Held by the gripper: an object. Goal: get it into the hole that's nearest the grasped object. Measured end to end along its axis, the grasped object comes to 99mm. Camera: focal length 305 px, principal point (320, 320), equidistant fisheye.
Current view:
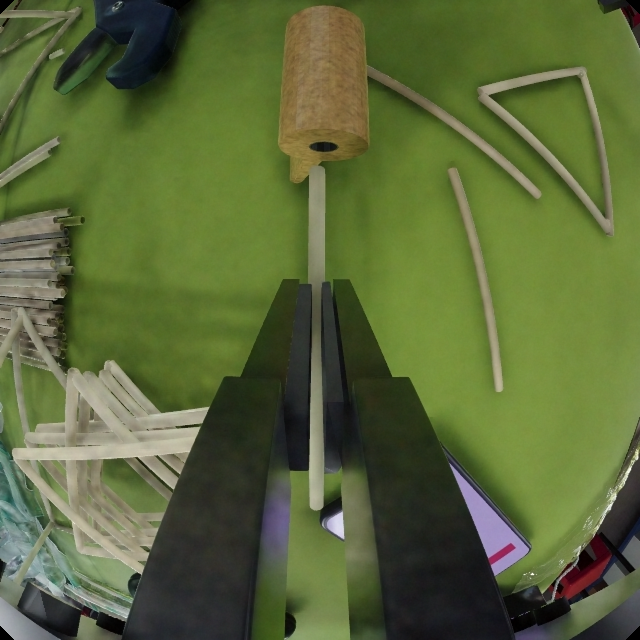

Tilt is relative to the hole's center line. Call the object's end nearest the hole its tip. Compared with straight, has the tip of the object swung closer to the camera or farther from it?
farther
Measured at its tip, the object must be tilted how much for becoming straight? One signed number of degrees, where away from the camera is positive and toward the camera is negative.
-6°
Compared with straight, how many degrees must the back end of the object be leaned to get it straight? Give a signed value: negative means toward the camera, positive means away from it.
+6°
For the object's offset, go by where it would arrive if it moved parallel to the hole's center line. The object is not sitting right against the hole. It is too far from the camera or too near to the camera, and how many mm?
Too far from the camera, by 3 mm.
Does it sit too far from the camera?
Yes.
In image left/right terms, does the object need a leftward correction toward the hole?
No
